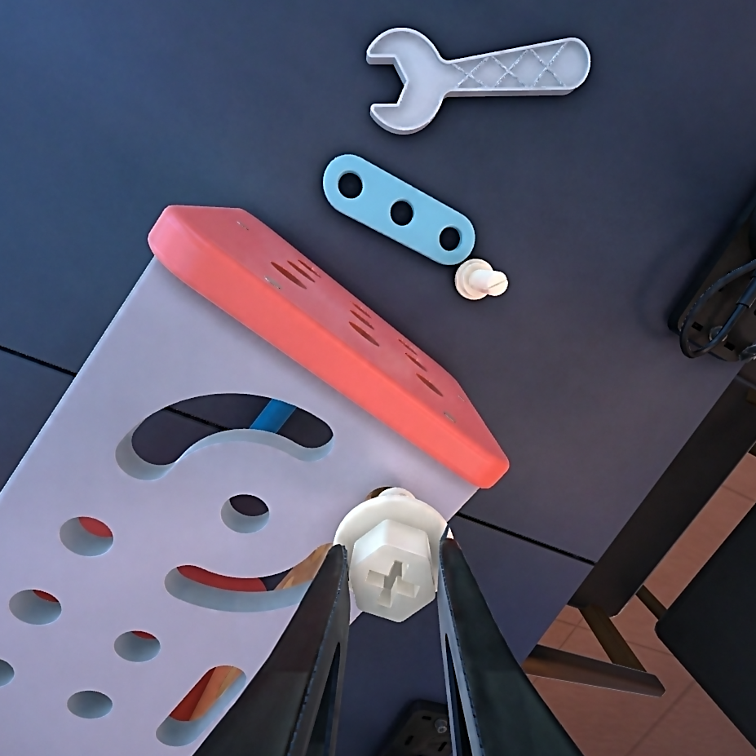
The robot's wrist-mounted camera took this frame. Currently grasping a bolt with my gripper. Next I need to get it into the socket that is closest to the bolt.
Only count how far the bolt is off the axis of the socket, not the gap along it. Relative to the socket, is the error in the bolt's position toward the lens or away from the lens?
Toward the lens

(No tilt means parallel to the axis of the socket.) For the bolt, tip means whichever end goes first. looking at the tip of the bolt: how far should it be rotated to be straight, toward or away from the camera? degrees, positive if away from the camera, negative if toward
-6.8°

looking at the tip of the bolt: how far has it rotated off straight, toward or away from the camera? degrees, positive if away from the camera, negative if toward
+6.8°

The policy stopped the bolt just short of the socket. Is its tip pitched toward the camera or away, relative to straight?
Its tip is pitched away from the camera.

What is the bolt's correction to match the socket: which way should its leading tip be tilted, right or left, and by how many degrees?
Left, 6.3 degrees

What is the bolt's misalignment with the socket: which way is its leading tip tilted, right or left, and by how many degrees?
Right, 6.3 degrees

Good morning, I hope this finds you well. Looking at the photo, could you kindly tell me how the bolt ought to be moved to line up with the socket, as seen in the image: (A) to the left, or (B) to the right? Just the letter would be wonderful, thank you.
A
